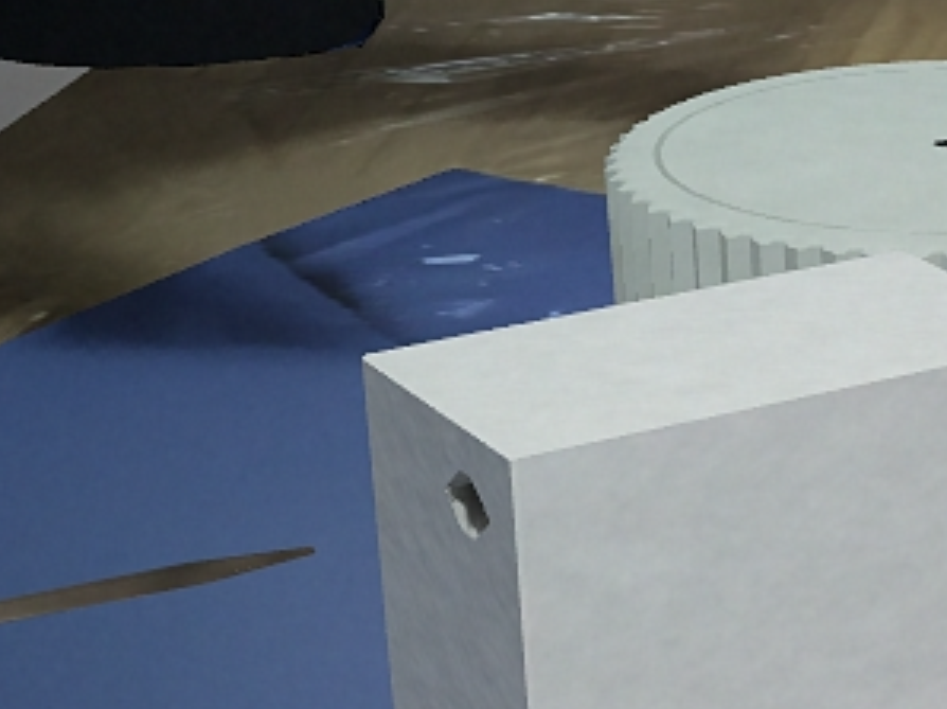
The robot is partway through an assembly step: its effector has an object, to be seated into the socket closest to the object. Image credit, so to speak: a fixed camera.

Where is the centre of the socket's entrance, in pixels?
(467,505)
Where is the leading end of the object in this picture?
(312,550)
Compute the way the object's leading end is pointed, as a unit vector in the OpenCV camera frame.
[0.84, -0.20, 0.50]
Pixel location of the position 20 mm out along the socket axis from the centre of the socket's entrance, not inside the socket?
(250,553)
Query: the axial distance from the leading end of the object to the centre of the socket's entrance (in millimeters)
17.0 mm
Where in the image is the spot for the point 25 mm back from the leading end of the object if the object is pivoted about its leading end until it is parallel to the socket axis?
(18,615)
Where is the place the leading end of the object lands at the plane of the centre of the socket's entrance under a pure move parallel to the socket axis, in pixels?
(499,508)
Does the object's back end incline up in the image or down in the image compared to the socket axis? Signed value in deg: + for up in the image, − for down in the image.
+1
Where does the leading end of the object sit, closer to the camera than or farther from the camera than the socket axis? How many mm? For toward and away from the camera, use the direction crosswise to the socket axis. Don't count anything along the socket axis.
Closer, 7.2 mm
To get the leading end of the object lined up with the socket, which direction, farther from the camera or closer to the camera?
Farther
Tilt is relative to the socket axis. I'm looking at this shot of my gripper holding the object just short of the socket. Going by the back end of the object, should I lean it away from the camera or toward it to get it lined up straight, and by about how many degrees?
Away from the camera, 3°
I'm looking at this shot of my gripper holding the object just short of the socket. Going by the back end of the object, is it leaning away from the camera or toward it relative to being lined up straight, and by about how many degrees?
Toward the camera, 3°
